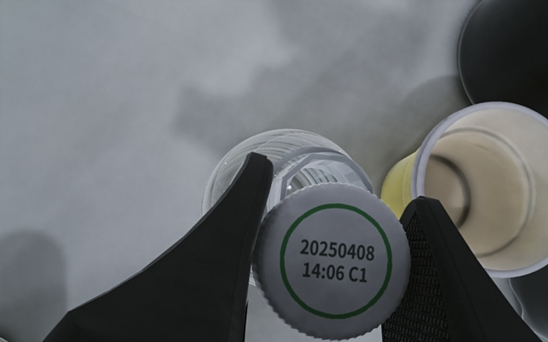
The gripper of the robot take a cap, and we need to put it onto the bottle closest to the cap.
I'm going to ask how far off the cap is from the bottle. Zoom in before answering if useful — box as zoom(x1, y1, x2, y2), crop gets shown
zoom(180, 62, 460, 342)
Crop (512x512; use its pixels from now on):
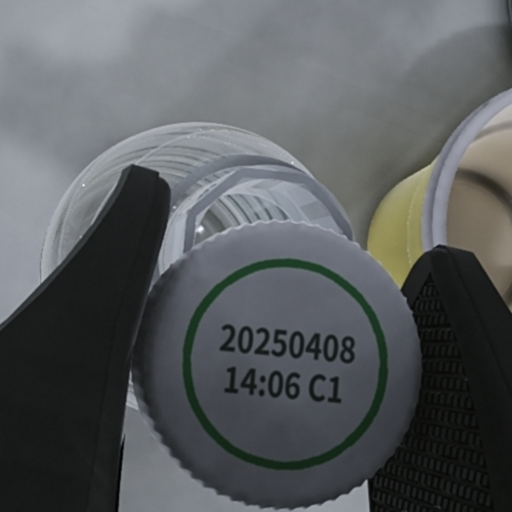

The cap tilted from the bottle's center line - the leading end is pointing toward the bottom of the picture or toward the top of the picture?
Down

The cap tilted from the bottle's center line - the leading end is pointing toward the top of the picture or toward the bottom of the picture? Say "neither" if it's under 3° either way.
neither

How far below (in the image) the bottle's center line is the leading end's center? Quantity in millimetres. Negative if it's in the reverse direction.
13

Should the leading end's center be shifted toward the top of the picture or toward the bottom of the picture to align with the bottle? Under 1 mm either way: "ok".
Up
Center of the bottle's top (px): [269, 255]
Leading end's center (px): [260, 360]
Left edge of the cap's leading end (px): [129, 361]
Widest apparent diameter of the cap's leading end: 267 px
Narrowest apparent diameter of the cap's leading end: 258 px
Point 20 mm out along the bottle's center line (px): [305, 248]
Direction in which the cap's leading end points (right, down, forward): [-0.11, 0.12, 0.99]

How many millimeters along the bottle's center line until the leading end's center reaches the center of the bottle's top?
Unclear from nearly end-on: roughly 6 to 23 mm. A side view would settle it.
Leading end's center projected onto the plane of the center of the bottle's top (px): [229, 352]
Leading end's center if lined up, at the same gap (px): [306, 247]
